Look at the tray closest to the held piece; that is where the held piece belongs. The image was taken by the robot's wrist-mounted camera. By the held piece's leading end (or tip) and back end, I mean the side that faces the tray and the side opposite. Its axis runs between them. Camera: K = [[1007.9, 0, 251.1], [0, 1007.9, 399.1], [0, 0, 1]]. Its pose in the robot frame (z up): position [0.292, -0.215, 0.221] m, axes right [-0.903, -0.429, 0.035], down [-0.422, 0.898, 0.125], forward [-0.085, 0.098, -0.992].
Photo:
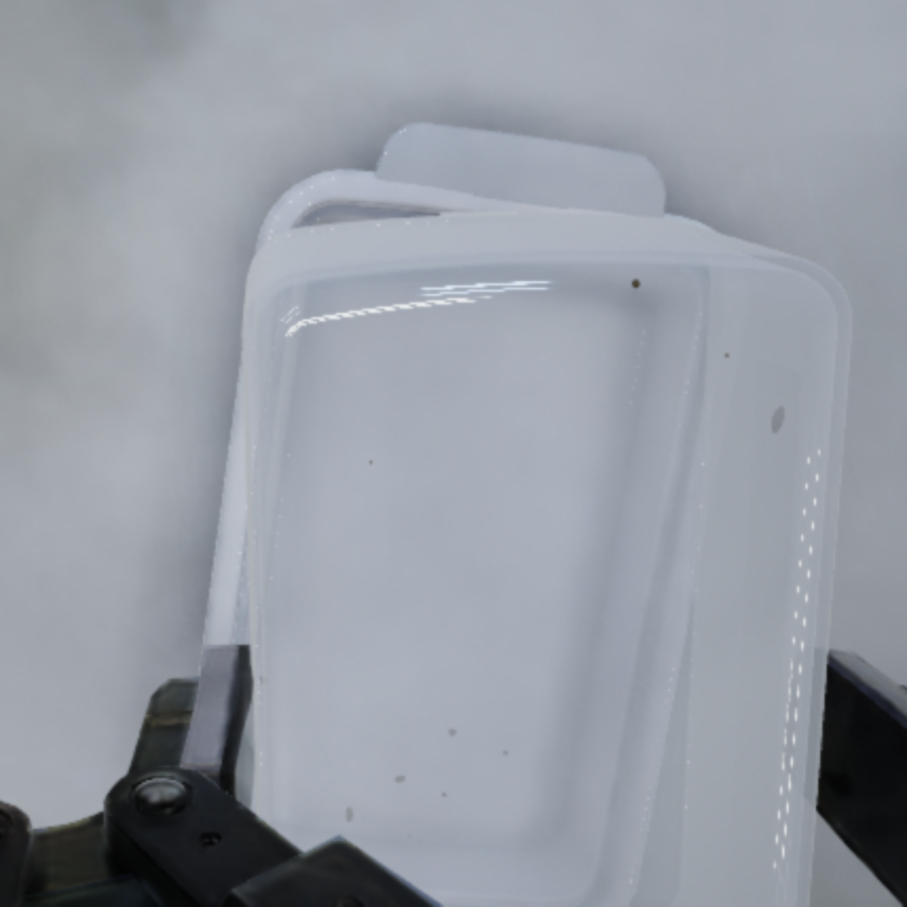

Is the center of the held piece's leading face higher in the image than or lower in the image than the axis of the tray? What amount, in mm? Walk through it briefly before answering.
Leading end at (474, 595), tray at (458, 581)
Gap along the axis ≈ 9.5 mm
Pushed straight on, it lands at (462, 580)
Its miss has a component of 1.2 px up in the image
Scale that way ≈ 4.7 px/mm
Offset = 1.2 / 4.7 = 0.3 mm
Answer: higher, 0.3 mm
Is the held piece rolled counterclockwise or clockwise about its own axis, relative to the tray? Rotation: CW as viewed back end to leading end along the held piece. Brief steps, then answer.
Across its leading end, its midline runs from (254, 594) to (701, 596)
Matched to the tray, that would run from (256, 561) to (697, 629)
So it's rolled about 9° counterclockwise
Answer: counterclockwise
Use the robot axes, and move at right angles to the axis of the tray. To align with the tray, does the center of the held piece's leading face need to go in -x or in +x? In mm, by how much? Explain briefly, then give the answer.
Move right ≈ -0.8 mm, along [-0.90, -0.43, 0.00]
Move down in the image ≈ 0.3 mm, along [-0.43, 0.90, 0.00]
x: -0.8 × -0.9 + 0.3 × -0.43 = 0.6 mm
Answer: +x, 0.6 mm
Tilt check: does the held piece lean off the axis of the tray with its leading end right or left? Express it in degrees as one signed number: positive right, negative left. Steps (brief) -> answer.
Leading end at (474, 595)
50 mm back along its center line: (520, 717)
If it were straight, that would be at (559, 702)
The difference has a component of 38.3 px left
At about 6.69 px/mm, that's 38.3 / 6.69 = 5.7 mm
Its back end leans asin(5.7 / 50) = 7° that way, so its leading end points right
Answer: 7
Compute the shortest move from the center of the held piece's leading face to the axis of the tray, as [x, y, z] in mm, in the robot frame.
[0.6, 0.6, 0.0]
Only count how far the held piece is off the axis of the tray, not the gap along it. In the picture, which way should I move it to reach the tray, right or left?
left
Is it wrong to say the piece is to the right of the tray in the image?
No
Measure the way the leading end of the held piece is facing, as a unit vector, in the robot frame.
[-0.08, -0.09, -0.99]
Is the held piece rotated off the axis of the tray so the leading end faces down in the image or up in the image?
up
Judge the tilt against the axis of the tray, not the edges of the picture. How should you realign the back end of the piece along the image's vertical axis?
Tilt it up
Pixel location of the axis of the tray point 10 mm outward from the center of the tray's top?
(470, 597)
